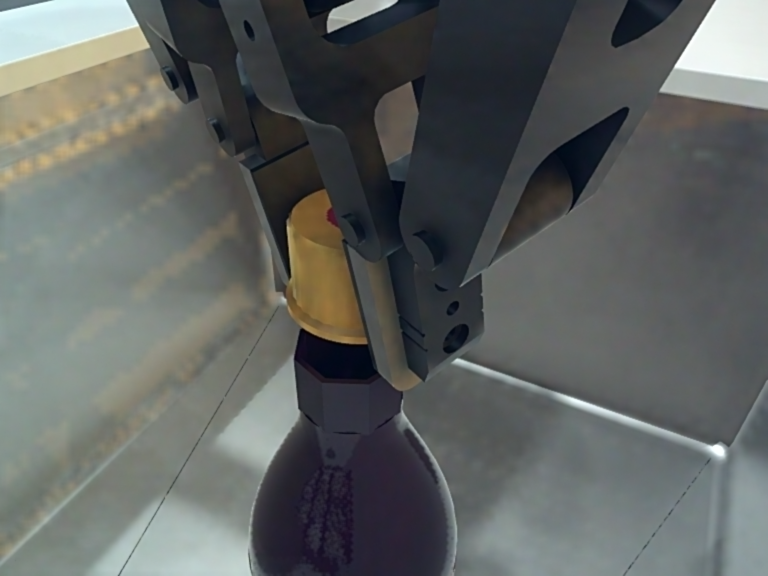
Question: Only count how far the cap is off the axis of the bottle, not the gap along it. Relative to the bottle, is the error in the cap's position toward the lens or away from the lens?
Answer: Away from the lens

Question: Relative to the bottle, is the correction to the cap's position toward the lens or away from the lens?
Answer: Toward the lens

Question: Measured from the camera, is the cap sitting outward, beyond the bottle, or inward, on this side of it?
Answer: Outward

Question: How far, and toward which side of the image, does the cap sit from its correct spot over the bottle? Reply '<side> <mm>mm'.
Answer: right 3.0mm

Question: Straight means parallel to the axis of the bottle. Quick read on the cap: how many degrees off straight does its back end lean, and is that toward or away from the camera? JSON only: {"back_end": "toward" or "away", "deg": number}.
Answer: {"back_end": "away", "deg": 2}
